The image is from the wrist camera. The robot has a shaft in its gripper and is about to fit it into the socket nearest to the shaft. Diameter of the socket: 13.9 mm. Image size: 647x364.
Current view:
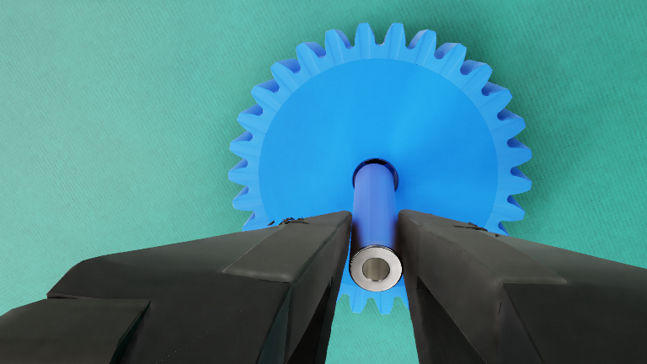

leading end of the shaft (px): (374, 180)
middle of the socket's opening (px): (375, 180)
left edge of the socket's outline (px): (353, 180)
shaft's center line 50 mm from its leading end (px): (375, 261)
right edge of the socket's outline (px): (397, 181)
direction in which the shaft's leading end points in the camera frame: [0.09, -0.37, 0.93]
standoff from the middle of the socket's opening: 1.8 mm
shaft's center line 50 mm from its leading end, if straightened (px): (372, 241)
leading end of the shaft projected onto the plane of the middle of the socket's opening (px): (374, 179)
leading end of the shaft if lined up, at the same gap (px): (375, 182)
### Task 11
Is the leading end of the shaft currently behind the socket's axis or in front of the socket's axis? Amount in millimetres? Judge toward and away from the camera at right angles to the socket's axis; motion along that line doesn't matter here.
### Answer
in front, 0.4 mm
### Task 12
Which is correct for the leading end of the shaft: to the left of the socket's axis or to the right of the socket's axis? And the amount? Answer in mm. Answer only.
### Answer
left, 0.4 mm
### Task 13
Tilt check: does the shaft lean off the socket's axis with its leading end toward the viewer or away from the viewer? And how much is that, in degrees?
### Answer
toward, 6°
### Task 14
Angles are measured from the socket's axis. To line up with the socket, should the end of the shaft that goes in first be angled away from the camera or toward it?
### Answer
away
